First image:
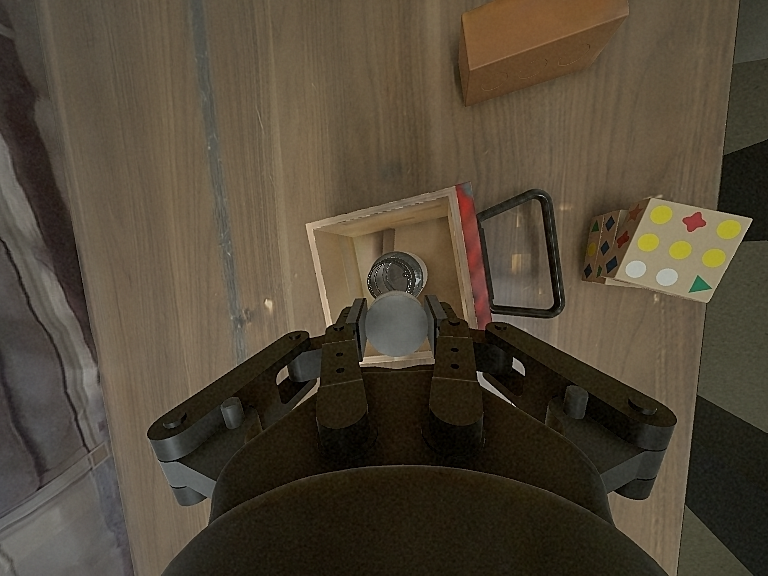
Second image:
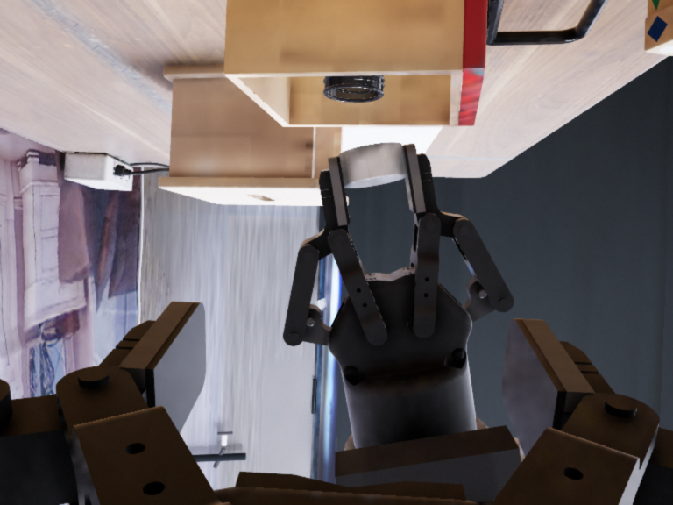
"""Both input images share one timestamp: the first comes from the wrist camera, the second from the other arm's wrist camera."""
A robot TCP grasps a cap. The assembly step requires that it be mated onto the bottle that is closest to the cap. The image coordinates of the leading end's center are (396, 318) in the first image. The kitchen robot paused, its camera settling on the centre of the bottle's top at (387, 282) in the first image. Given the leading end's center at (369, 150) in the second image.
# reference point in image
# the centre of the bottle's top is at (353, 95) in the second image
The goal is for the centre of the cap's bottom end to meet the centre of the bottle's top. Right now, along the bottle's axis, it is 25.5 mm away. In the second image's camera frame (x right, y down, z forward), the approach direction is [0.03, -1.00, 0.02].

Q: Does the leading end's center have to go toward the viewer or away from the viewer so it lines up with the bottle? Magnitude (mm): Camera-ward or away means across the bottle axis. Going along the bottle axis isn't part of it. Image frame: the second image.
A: Toward, 20.9 mm

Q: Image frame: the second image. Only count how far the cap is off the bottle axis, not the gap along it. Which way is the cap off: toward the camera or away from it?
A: Away from the camera, 20.9 mm.

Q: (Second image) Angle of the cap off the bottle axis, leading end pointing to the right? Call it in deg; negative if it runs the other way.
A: -11
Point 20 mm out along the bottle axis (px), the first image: (381, 285)
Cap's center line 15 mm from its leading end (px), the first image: (396, 325)
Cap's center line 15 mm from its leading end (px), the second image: (374, 176)
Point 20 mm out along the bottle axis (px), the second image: (352, 132)
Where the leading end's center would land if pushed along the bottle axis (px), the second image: (371, 105)
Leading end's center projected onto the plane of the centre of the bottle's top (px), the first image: (402, 310)

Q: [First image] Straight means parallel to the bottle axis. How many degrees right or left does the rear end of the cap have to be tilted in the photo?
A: 11° left.

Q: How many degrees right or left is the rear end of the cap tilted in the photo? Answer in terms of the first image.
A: 11° right.
